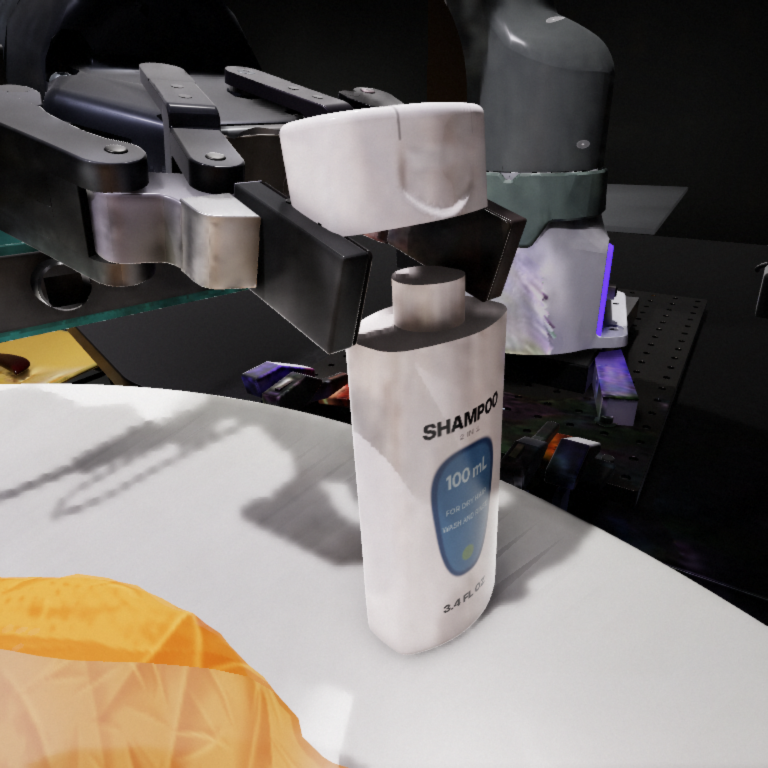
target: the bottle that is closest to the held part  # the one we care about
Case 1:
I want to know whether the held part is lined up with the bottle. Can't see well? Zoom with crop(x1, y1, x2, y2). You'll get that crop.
crop(250, 60, 530, 340)
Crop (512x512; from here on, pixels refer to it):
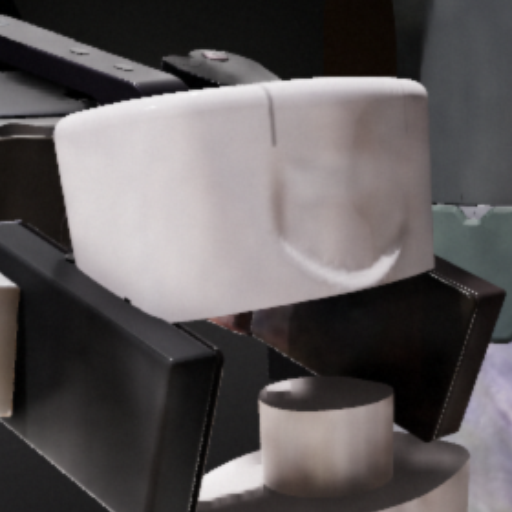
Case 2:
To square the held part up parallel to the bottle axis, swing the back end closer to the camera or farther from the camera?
closer
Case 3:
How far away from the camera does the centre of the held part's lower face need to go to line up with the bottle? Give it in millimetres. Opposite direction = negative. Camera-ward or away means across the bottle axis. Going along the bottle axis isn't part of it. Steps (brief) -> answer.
Bottom at (267, 292), bottle at (325, 391)
Gap along the axis ≈ 14.7 mm
Pushed straight on, it lands at (273, 412)
Its miss has a component of 19.0 px closer to the camera
Scale that way ≈ 1.97 px/mm
Offset = 19.0 / 1.97 = 9.6 mm
So: 9.6
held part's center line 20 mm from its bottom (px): (249, 110)
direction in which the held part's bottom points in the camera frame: [0.11, 0.93, 0.36]
